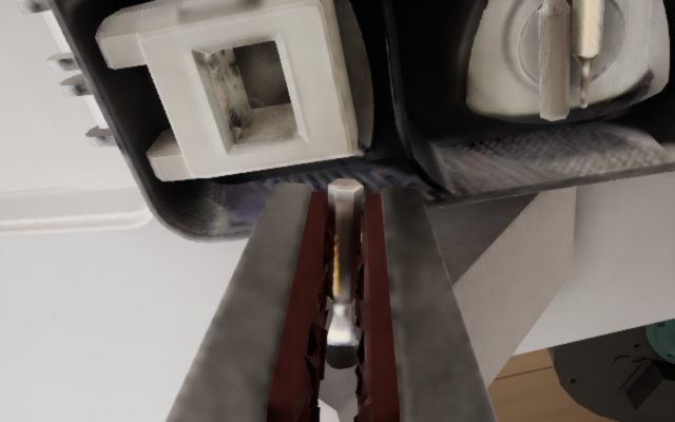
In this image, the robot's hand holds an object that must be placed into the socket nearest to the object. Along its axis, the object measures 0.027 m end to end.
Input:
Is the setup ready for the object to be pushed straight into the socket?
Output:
No. Swing the object's tail end 13 degrees left and 3 degrees closer to the camera, pivoting on its leading end. Then guide it straight in.
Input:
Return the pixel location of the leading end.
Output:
(341, 344)
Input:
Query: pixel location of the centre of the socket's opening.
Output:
(343, 352)
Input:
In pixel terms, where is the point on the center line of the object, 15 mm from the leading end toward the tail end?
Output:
(343, 263)
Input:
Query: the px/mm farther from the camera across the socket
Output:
4.9
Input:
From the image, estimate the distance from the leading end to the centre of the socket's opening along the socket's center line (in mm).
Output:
1.8
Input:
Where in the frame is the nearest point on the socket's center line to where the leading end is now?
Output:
(341, 344)
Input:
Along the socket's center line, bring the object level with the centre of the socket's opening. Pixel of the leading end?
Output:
(343, 352)
